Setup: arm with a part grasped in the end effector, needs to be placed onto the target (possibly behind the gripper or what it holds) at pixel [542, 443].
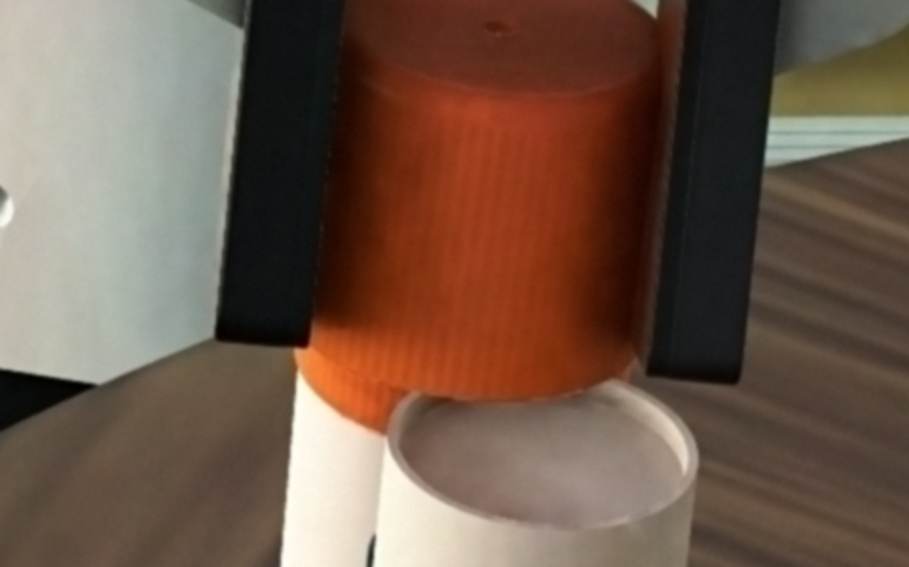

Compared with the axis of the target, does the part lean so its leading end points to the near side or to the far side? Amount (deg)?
4° to the near side
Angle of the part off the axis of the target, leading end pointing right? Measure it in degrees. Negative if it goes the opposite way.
-2
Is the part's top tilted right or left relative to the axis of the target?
right
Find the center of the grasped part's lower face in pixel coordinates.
(460, 318)
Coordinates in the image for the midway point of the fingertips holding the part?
(471, 336)
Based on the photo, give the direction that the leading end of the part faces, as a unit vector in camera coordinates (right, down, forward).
[-0.12, 0.89, 0.45]
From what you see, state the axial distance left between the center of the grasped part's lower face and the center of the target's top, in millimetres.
10.2
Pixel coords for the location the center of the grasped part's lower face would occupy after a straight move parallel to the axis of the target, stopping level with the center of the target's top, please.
(448, 432)
